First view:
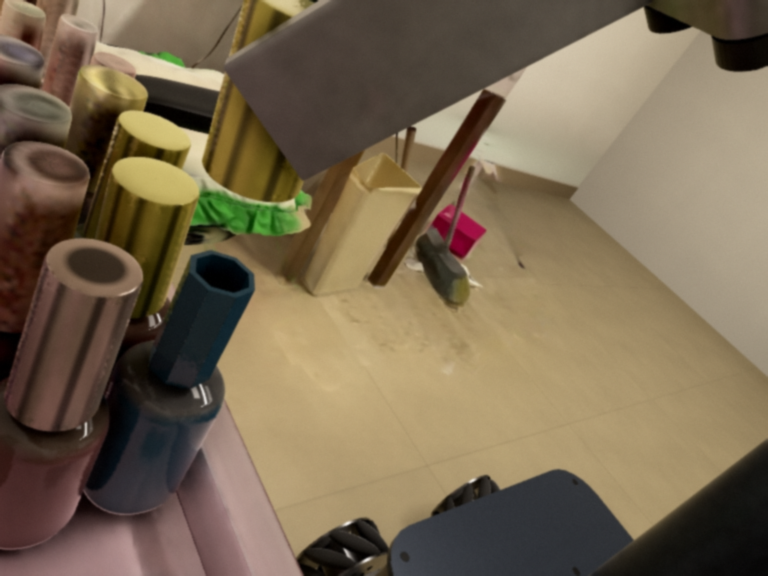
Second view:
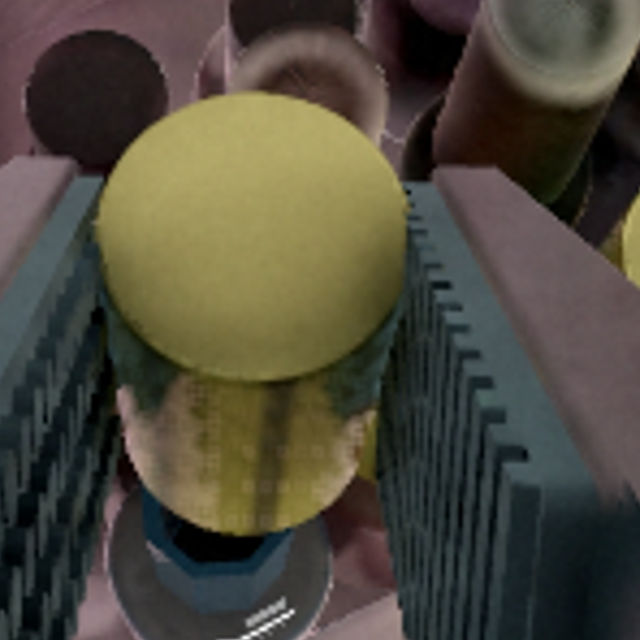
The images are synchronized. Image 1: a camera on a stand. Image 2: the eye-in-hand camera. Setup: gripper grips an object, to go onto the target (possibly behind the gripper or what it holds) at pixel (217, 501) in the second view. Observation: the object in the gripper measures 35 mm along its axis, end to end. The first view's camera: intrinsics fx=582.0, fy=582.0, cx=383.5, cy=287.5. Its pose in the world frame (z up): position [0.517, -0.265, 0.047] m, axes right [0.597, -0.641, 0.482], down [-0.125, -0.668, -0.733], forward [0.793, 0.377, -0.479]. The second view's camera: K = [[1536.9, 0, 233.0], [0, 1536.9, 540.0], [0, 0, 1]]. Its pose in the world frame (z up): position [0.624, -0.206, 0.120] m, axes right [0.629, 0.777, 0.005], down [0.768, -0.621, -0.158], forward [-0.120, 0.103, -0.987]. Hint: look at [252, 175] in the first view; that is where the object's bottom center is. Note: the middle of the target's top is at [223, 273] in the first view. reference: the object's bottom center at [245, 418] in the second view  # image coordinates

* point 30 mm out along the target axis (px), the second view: [215, 434]
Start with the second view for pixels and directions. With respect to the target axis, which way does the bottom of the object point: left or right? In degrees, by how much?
left, 0.1°
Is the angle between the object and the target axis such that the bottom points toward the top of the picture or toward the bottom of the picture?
down
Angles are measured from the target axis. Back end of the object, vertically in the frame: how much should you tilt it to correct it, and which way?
6.1°, down
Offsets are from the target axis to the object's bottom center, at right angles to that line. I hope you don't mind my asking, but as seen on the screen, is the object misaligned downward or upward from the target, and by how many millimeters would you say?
Upward, 2.8 mm
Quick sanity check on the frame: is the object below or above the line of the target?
Above
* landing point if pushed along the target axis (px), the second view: [242, 475]
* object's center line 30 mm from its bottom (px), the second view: [252, 265]
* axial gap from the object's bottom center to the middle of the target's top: 24.4 mm
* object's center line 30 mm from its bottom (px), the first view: [295, 36]
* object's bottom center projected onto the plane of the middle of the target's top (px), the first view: [212, 262]
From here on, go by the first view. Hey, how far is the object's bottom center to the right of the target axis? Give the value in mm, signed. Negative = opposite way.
-3.1
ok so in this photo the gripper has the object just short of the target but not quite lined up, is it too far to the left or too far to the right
too far to the left
